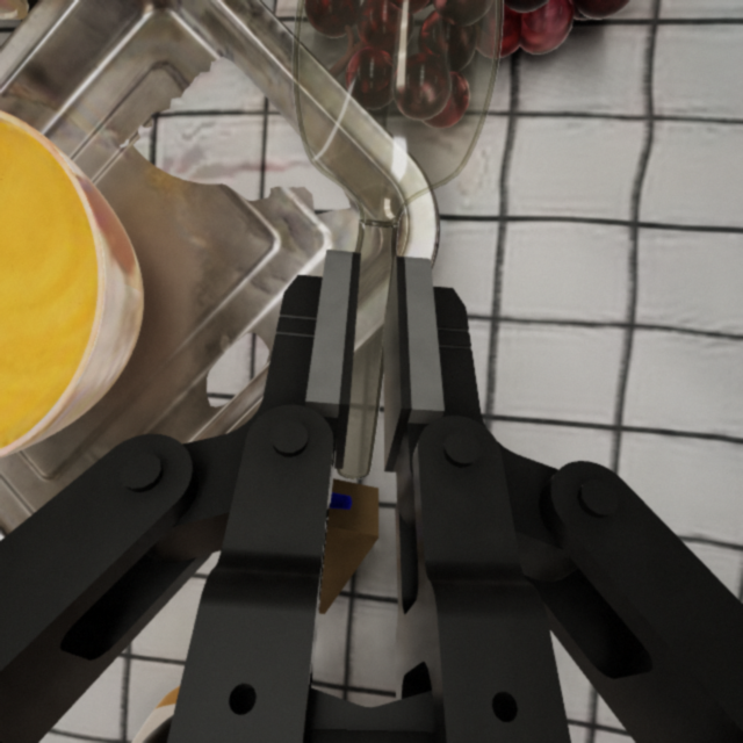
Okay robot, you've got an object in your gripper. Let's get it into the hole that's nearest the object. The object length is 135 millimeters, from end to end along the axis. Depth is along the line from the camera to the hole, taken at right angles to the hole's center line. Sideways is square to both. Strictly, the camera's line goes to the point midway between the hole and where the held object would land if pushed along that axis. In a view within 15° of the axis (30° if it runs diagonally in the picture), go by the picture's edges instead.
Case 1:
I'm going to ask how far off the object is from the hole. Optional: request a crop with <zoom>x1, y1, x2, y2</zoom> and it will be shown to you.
<zoom>270, 400, 430, 560</zoom>
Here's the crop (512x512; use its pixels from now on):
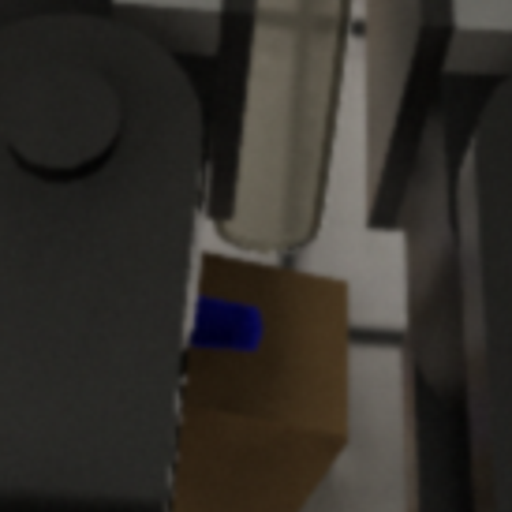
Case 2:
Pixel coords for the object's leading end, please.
[264, 251]
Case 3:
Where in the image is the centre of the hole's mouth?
[183, 317]
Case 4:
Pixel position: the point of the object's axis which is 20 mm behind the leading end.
[277, 120]
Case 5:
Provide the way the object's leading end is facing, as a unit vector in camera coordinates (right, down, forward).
[-0.08, 0.72, 0.69]
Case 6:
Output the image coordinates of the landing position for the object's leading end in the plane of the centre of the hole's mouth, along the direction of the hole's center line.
[262, 255]
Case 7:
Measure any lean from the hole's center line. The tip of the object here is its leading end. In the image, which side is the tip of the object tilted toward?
Right
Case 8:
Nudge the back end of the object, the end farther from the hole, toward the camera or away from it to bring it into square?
Away from it
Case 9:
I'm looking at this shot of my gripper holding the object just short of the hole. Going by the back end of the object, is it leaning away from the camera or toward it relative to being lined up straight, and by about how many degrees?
Toward the camera, 7°
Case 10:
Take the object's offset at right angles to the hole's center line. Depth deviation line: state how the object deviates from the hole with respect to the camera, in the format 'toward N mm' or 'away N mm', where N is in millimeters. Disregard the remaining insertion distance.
away 10.4 mm
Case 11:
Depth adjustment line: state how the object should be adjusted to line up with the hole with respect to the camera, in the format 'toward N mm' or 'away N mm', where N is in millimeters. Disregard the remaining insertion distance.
toward 10.4 mm
